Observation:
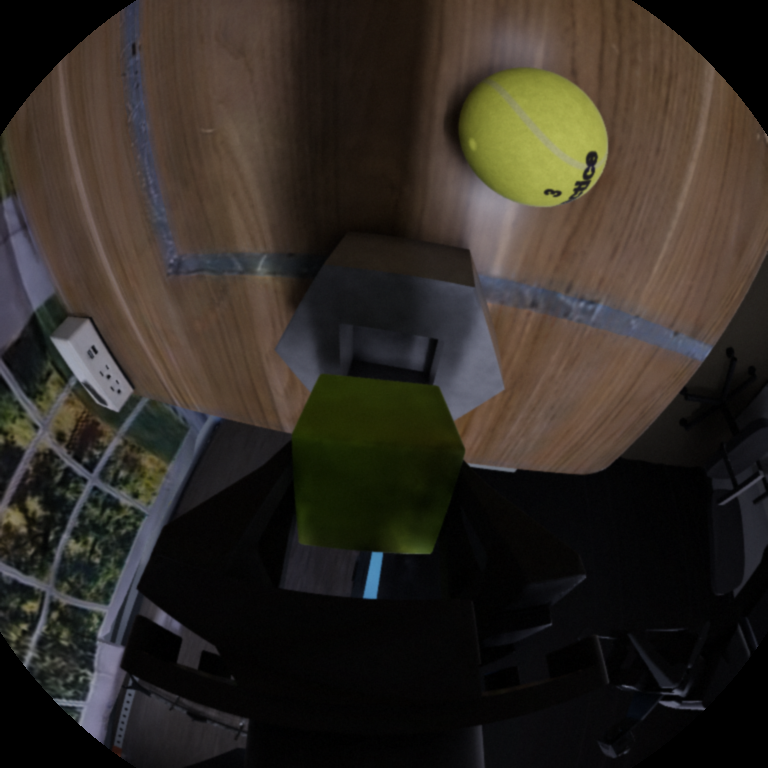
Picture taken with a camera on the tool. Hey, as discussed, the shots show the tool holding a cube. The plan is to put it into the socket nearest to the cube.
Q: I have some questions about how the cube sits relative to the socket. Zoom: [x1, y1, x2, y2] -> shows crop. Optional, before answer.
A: [210, 260, 590, 640]
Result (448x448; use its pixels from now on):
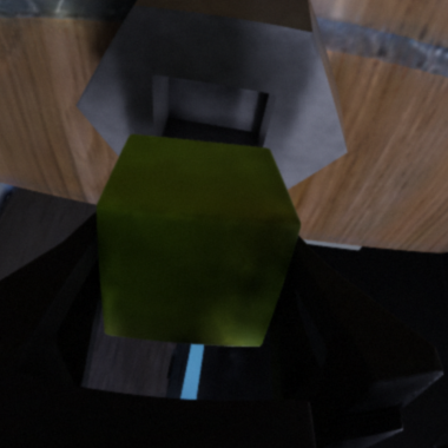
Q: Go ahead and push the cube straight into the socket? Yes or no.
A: No. Swing the cube's back end 6 degrees left and 26 degrees farther from the camera, pivoting on its leading end. Move the cube 1.0 mm farther from the camera. Then guide it straight in.
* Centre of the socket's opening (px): (209, 128)
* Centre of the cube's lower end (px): (193, 201)
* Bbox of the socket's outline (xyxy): [152, 74, 277, 173]
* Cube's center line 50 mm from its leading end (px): (190, 283)
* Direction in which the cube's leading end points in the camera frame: [-0.01, -0.39, 0.92]
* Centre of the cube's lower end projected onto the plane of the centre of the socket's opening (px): (209, 127)
